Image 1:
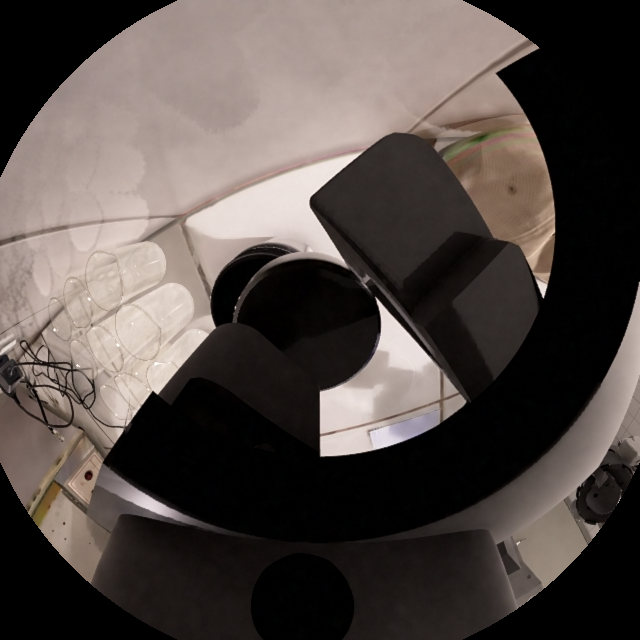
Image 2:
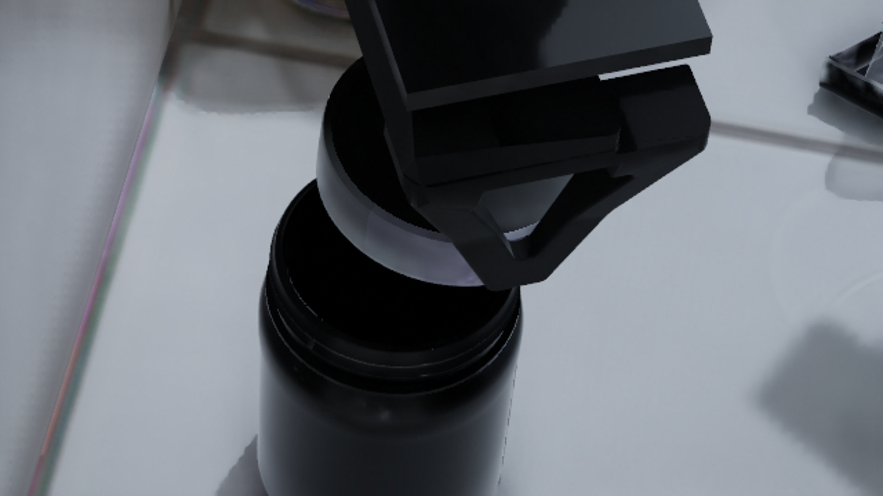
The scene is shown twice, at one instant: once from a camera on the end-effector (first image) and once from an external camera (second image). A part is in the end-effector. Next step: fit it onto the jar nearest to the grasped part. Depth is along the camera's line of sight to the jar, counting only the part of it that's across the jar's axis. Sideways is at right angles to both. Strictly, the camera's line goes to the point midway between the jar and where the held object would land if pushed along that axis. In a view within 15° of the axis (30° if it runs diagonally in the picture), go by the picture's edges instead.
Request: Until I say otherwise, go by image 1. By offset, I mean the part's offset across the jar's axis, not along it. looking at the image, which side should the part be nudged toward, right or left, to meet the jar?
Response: left
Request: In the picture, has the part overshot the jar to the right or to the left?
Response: It has overshot to the right.
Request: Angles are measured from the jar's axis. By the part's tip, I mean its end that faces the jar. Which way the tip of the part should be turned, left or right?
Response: It should be turned to the right.
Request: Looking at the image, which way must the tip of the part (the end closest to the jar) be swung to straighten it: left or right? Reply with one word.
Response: right
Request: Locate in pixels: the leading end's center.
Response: x=306, y=319
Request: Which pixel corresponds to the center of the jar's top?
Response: x=261, y=311
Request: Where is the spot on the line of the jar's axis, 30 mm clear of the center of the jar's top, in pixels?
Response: x=245, y=339
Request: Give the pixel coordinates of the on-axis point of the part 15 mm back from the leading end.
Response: x=307, y=334
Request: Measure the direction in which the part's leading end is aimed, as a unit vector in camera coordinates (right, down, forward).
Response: [-0.06, -0.42, 0.90]
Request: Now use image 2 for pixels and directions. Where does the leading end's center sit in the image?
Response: x=451, y=178
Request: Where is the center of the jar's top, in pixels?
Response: x=396, y=251
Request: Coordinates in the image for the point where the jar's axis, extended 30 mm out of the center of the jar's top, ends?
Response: x=402, y=174
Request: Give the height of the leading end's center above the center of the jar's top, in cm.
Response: 0.44 cm
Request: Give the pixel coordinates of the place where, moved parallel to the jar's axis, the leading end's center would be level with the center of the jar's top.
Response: x=450, y=189
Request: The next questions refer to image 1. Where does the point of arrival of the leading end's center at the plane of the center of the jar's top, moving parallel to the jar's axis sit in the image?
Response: x=307, y=316
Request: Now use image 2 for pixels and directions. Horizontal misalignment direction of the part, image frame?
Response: right
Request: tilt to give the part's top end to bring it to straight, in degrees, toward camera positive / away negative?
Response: +2°
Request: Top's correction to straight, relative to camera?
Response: 2° toward the camera.
